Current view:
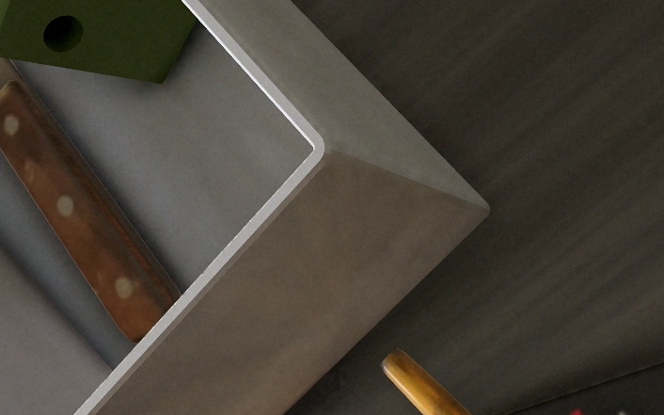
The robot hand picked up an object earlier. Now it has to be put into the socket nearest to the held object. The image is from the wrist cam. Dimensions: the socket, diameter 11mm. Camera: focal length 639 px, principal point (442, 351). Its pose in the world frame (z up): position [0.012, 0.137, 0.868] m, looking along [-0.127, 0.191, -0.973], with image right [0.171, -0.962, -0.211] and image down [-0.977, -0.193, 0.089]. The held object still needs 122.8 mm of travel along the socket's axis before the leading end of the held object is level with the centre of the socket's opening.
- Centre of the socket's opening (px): (63, 34)
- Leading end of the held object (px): (388, 356)
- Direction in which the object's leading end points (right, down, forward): [-0.71, -0.70, 0.07]
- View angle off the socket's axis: 48°
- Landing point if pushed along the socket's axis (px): (85, 39)
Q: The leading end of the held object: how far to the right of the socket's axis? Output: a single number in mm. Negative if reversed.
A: 3.3
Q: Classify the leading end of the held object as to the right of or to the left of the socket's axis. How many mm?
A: Right, 3.3 mm
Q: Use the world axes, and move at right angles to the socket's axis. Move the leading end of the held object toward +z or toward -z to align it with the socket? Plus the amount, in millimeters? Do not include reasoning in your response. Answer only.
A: +z, 6.7 mm
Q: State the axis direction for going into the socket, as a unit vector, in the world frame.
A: [0.57, 0.82, 0.00]
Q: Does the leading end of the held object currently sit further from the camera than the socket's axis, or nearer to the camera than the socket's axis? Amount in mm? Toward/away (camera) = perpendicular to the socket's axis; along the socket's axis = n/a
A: Further, 6.0 mm
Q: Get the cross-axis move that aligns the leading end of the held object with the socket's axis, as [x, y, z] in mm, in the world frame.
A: [-1.2, 0.8, 6.7]
